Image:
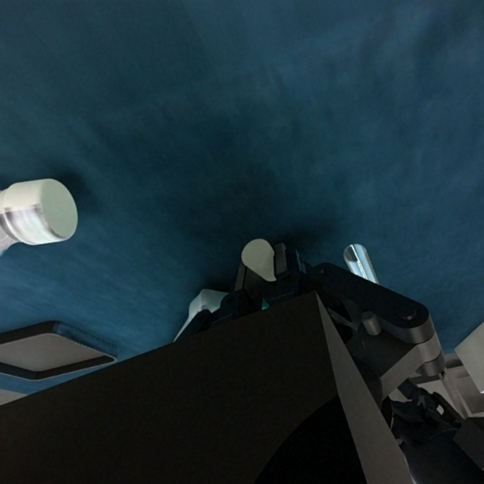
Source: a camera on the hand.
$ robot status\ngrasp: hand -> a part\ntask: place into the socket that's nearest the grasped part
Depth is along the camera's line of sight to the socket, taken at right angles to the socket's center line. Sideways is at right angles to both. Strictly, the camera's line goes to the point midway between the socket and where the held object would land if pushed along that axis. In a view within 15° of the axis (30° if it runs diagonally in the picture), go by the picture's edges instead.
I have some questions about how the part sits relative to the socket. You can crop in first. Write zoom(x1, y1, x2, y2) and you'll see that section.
zoom(240, 220, 340, 320)
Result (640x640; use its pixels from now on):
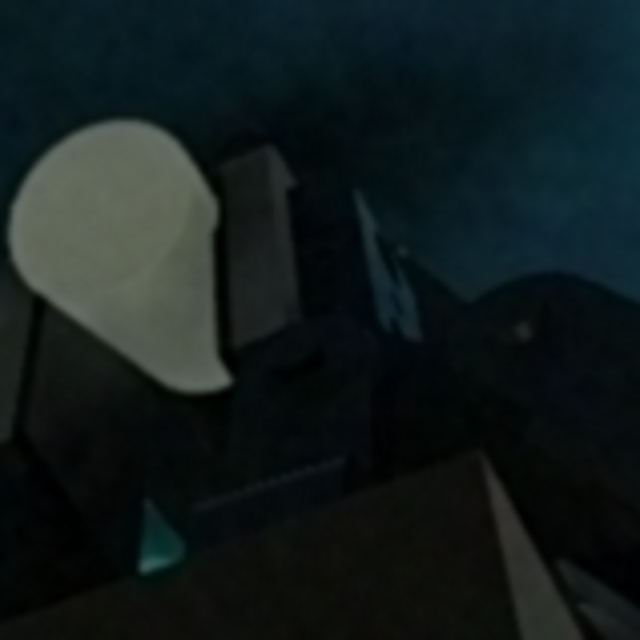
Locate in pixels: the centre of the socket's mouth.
(277, 391)
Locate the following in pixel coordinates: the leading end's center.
(208, 325)
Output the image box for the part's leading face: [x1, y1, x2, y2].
[141, 259, 278, 394]
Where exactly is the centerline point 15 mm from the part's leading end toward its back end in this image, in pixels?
(150, 263)
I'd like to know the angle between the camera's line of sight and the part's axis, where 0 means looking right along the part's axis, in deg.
35
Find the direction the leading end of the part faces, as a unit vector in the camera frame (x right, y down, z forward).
[0.47, 0.50, 0.73]
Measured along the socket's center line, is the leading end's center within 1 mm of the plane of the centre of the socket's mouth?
no
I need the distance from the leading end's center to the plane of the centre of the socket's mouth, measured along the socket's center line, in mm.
16.9
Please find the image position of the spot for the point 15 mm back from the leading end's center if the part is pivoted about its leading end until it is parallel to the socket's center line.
(146, 256)
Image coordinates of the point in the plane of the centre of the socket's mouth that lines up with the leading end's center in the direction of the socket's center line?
(271, 395)
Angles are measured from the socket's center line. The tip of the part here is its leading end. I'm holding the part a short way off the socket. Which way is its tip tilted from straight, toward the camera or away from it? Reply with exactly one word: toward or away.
away
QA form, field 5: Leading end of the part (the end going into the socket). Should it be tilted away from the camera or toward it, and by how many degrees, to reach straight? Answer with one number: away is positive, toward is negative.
-4°
